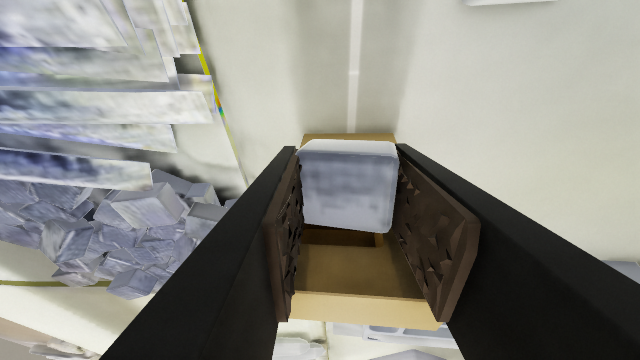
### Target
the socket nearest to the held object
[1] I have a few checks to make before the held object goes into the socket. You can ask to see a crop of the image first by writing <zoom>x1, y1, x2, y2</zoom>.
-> <zoom>230, 90, 430, 290</zoom>
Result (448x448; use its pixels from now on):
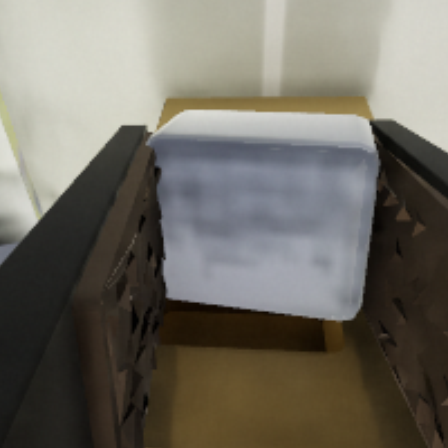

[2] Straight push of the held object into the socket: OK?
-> No. Swing the held object's rear end 15° towards the camera, pivoting on its leading end. Turn it 9° counterclockwise, as seen from its rear end. Move the held object 3 mm left. Then slide it straight in.

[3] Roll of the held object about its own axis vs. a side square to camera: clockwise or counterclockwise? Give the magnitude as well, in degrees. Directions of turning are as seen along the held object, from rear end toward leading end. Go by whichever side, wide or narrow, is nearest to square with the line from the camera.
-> clockwise, 7°

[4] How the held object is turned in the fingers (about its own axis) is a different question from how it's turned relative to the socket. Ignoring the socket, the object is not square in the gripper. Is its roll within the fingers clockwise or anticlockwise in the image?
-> Clockwise

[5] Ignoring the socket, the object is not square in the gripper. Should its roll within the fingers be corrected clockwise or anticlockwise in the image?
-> Anticlockwise
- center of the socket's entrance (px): (239, 300)
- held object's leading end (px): (258, 283)
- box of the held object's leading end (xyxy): [155, 249, 356, 327]
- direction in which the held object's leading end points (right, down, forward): [0.03, 0.92, 0.40]
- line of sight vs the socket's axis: 39°
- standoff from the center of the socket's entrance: 5 mm
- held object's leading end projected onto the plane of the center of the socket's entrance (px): (258, 300)
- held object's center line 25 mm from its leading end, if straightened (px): (263, 160)
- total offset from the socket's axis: 3 mm
